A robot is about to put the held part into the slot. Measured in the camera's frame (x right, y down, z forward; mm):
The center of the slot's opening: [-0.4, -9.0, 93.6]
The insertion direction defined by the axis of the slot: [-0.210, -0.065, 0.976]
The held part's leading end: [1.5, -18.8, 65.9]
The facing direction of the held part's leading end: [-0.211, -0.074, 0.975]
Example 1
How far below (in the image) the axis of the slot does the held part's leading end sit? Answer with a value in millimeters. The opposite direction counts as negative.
-11.7
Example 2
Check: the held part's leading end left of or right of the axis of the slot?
left
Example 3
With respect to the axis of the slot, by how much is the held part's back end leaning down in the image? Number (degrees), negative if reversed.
1
